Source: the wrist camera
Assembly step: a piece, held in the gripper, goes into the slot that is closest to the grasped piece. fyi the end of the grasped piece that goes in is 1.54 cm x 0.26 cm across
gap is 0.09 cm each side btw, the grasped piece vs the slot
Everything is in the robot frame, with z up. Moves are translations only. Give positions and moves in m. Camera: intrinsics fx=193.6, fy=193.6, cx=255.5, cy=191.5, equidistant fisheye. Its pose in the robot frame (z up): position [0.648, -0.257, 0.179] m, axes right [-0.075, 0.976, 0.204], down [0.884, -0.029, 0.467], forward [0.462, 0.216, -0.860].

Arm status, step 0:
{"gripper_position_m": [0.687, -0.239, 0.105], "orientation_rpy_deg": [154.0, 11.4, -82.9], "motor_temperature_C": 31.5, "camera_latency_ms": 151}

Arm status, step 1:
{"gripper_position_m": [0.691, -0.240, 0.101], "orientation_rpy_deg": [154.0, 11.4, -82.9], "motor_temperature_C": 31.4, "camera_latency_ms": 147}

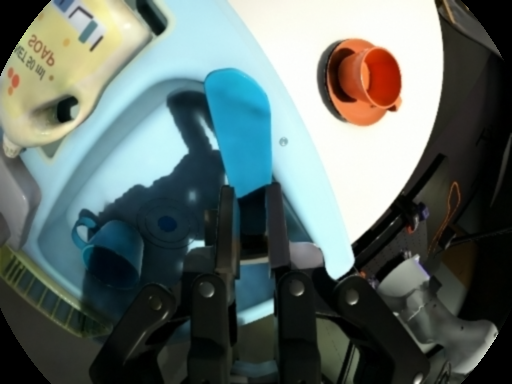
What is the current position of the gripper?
[0.691, -0.240, 0.101]
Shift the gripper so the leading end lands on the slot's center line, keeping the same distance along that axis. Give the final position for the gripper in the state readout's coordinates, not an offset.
[0.695, -0.241, 0.108]
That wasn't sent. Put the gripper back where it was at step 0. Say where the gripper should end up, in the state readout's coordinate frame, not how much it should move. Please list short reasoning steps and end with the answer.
Now at [0.691, -0.240, 0.101]
Move by [-0.004, 0.001, 0.004]
x: 0.691 - 0.004 = 0.687
y: -0.240 + 0.001 = -0.239
z: 0.101 + 0.004 = 0.105
Answer: [0.687, -0.239, 0.105]
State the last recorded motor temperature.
31.4 C
